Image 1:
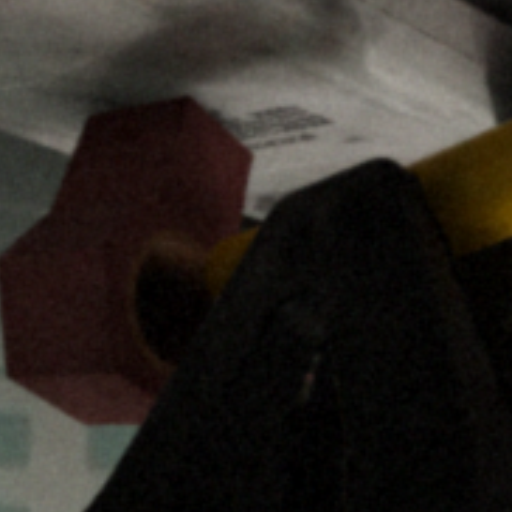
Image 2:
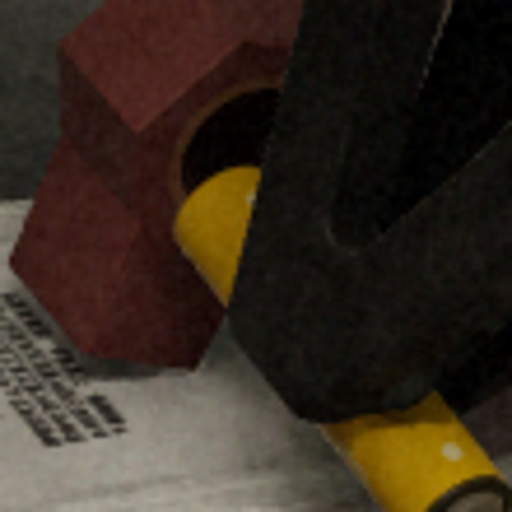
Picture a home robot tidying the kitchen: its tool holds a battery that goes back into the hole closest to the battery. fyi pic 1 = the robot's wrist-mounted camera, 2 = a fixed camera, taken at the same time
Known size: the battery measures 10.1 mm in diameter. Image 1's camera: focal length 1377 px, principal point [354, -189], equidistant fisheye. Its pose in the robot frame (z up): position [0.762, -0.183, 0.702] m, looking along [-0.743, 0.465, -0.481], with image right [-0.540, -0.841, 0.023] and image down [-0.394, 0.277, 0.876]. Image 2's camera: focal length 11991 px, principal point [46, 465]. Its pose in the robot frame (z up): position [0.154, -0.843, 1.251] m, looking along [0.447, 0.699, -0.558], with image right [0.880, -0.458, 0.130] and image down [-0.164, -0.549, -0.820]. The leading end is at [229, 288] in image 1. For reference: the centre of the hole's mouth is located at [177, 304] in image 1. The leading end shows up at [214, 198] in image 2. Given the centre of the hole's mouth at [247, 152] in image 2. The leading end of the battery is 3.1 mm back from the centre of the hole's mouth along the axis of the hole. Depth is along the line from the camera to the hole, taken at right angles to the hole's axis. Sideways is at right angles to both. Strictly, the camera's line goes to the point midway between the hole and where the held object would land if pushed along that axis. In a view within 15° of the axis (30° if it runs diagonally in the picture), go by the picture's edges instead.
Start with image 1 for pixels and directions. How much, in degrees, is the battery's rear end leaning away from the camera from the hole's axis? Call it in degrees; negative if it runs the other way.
-3

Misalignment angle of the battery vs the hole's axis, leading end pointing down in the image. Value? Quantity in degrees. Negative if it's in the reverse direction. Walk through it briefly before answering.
Leading end at [229, 288]
30 mm back along its center line: [461, 198]
If it were straight, that would be at [482, 256]
The difference has a component of 59.6 px up in the image
At about 10.48 px/mm, that's 59.6 / 10.48 = 5.7 mm
Its rear end leans asin(5.7 / 30) = 11° that way, so its leading end points down in the image
So: 11

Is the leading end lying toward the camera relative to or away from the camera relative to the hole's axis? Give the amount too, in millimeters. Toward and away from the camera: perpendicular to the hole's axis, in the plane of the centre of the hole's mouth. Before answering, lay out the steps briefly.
Image 1: leading end at [229, 288], hole at [177, 304]
Image 2: leading end at [214, 198], hole at [247, 152]
Let g be the gap along the axis, d the offset away from image 1's camera, and s the offset downward in image 1
s ≈ -1.1 mm
In image 1 it looks 5.6 mm out along the axis: 0.77 g + 0.63 d = 5.6
In image 2 it looks 1.1 mm out along the axis: 0.71 g - 0.35 d - 0.61 s = 1.1
Solving: g = 3.1 mm, d = 5.1 mm
So: 5.1 mm away
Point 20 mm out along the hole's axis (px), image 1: [339, 287]
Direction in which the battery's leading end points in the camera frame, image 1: [-0.78, 0.46, 0.43]
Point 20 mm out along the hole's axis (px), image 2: [354, 273]
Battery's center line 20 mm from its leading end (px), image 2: [330, 348]
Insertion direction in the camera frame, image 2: [-0.46, -0.55, 0.70]
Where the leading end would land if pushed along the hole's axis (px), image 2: [197, 179]
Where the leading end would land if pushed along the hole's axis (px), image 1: [205, 291]
